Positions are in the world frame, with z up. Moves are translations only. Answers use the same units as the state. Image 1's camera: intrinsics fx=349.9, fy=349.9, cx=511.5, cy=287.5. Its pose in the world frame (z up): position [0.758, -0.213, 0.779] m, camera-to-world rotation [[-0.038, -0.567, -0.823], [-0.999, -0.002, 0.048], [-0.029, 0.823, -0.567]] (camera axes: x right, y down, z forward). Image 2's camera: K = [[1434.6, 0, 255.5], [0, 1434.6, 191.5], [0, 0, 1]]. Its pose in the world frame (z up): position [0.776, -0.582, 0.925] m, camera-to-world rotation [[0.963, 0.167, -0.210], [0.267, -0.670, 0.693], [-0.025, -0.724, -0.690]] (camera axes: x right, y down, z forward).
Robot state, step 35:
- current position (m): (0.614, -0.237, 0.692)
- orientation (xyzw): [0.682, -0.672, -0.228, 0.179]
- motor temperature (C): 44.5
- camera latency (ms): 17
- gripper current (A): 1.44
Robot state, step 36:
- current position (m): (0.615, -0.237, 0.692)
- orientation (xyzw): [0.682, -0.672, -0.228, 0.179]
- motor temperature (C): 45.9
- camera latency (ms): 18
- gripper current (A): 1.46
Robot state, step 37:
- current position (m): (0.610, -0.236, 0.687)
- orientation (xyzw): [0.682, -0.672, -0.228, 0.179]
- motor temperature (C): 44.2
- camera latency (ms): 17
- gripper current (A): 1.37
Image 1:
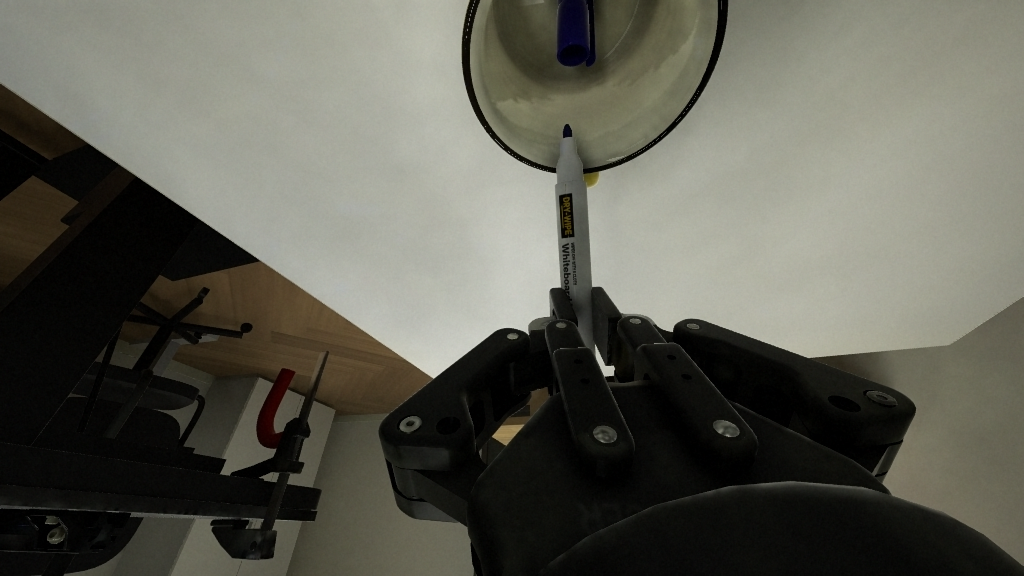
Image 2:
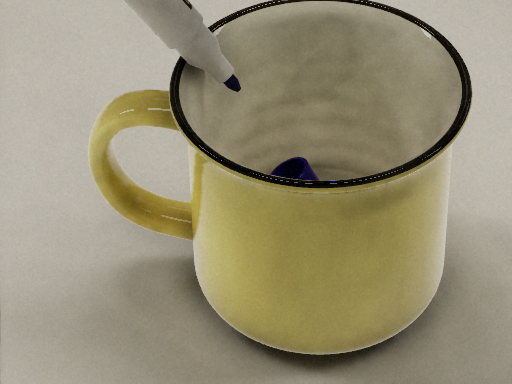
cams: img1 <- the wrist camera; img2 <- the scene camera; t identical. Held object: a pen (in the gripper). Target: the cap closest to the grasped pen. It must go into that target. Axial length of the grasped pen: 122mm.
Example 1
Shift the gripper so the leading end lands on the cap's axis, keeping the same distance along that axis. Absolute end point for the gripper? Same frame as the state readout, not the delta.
(0.610, -0.239, 0.687)

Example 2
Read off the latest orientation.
[0.682, -0.672, -0.228, 0.179]

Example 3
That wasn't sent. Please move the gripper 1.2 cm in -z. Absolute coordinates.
(0.610, -0.236, 0.675)
